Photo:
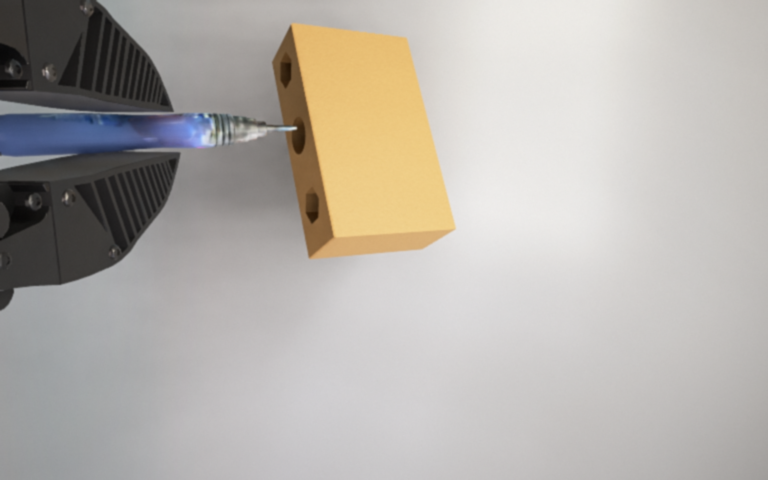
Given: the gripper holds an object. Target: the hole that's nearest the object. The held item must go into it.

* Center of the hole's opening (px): (298, 135)
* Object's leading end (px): (296, 127)
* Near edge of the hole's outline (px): (305, 136)
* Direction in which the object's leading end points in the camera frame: [0.91, -0.11, 0.41]
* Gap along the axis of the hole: 3.4 mm
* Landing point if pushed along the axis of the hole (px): (306, 128)
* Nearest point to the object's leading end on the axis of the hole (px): (289, 135)
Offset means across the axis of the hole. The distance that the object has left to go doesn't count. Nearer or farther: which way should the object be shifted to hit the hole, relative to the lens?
Farther
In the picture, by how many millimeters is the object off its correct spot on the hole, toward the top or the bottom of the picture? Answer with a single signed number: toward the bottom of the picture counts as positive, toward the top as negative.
-2.7 mm
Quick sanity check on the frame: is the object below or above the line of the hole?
Above
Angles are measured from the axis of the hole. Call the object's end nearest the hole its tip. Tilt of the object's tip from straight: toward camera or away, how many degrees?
Toward, 5°
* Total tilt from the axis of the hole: 6 deg
